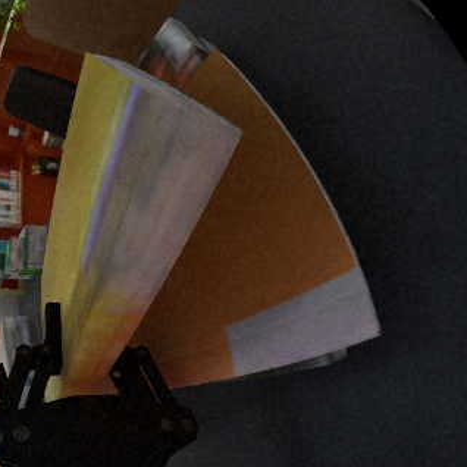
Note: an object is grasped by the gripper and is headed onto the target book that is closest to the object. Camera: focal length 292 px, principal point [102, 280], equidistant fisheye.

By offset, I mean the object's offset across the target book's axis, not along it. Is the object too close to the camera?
No.
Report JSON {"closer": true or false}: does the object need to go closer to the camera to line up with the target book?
{"closer": true}
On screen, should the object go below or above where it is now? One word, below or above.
below
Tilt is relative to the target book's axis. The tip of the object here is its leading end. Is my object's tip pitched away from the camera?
No.
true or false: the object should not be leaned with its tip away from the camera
false
